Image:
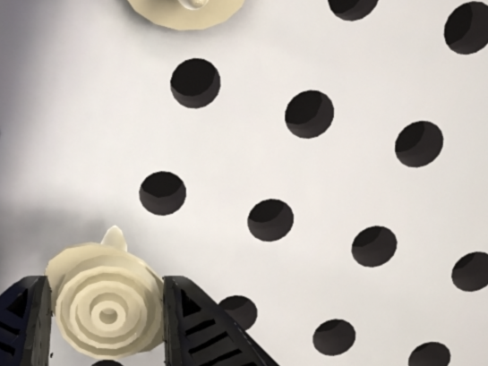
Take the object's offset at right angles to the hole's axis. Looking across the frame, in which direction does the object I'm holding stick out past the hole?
To the left.

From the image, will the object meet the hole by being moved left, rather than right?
No

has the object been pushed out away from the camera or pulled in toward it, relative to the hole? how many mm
pushed out away from the camera, 3 mm

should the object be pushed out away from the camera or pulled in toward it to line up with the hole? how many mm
pulled in toward the camera, 3 mm

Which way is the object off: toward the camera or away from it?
Away from the camera, 3 mm.
